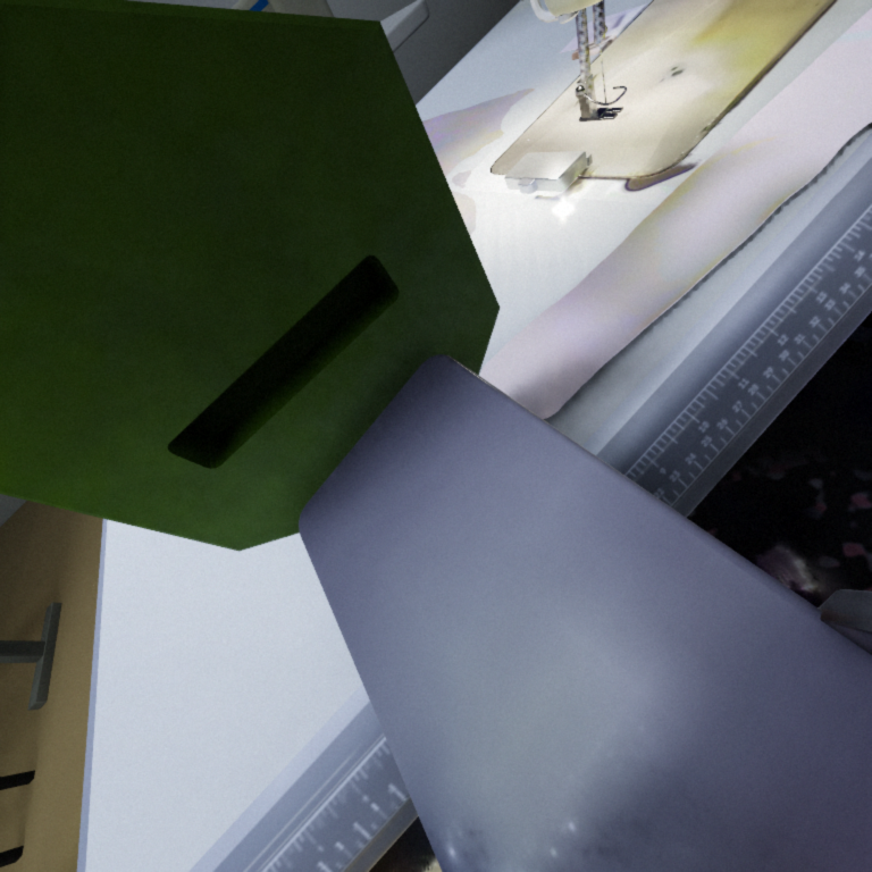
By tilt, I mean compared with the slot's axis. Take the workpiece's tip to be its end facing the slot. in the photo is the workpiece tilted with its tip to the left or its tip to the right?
left

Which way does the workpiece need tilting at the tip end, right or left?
Right

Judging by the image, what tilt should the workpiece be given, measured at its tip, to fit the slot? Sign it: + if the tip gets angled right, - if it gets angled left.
3.0°

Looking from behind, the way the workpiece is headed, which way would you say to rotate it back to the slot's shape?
Clockwise.

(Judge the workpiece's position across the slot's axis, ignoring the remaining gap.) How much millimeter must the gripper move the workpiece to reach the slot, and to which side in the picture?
10.7 mm to the left

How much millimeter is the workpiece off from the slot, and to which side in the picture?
10.7 mm to the right

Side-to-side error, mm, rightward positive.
10.7 mm

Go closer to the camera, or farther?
Closer.
